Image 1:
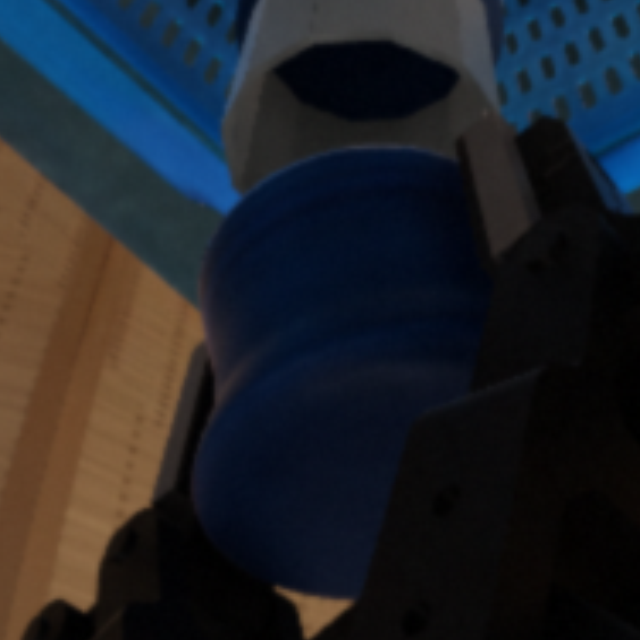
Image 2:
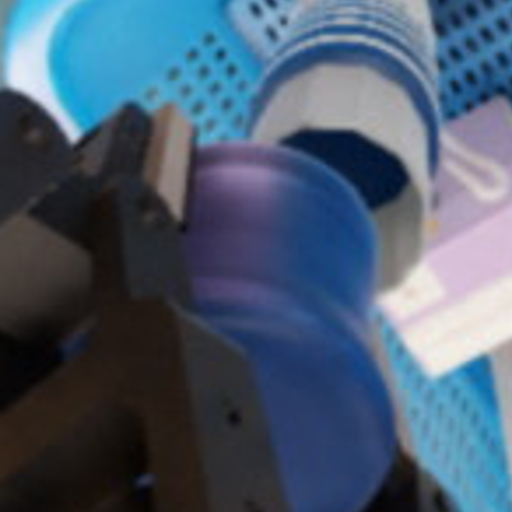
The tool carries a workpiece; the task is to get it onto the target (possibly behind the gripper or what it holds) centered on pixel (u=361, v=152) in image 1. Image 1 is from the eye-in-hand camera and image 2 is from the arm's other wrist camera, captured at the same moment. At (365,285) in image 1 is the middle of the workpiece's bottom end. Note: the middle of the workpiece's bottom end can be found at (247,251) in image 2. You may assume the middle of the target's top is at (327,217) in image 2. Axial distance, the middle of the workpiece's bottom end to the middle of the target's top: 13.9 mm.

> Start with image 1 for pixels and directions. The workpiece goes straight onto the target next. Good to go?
Not yet. Tilt the workpiece's back end 10° to the left and 5° further from the camera, pivoting on its leading end. Move the workpiece 1.4 mm to the left and 13.0 mm nearer to the camera. Then slide it straight on.
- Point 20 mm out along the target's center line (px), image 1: (356,246)
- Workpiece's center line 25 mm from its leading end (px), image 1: (395,417)
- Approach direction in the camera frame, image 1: [0.00, -0.76, 0.66]
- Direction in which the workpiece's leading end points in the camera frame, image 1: [-0.17, -0.70, 0.70]
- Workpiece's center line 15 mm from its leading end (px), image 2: (235,317)
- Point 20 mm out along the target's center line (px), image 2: (316,276)
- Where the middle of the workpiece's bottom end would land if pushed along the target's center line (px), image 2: (261,213)
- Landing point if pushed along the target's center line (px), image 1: (367,221)
